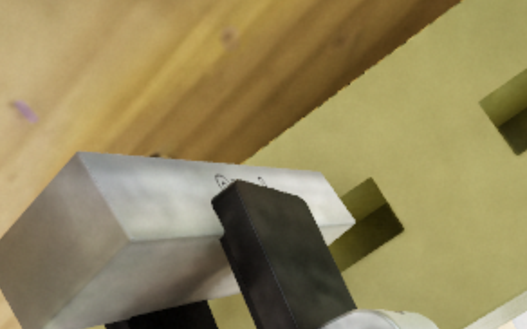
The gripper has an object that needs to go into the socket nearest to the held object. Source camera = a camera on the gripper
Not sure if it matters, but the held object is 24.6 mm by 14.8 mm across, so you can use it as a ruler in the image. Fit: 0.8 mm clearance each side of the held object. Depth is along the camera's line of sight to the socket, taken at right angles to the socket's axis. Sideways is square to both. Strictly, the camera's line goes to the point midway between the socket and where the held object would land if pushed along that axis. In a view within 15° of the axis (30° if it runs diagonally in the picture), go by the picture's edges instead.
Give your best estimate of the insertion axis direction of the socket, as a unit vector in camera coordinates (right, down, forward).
[0.37, 0.13, 0.92]

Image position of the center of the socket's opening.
[343, 232]

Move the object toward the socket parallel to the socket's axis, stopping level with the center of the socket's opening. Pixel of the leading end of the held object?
[317, 237]

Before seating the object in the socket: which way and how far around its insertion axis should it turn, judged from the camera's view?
clockwise 2.0°

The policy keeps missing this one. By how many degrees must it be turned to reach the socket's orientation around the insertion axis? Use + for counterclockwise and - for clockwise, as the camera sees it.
-2.0°

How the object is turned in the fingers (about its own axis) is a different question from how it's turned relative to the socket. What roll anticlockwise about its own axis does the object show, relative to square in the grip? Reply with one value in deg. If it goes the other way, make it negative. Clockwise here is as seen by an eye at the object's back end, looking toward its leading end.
+4.8

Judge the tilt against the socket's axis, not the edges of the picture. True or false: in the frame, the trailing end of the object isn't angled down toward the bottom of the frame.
False

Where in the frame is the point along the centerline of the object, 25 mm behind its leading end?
[244, 233]

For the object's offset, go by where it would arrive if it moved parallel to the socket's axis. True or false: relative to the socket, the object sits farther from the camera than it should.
True

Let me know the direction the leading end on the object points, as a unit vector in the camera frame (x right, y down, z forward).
[0.45, -0.09, 0.89]

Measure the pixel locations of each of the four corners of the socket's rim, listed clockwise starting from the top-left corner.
[285, 235], [371, 175], [405, 230], [316, 289]

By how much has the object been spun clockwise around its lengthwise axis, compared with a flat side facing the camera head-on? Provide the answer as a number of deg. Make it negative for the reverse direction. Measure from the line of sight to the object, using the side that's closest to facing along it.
-32.5

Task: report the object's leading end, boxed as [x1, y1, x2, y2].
[247, 170, 357, 284]

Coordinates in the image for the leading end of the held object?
[300, 229]

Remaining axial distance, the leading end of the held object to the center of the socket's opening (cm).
1.22 cm
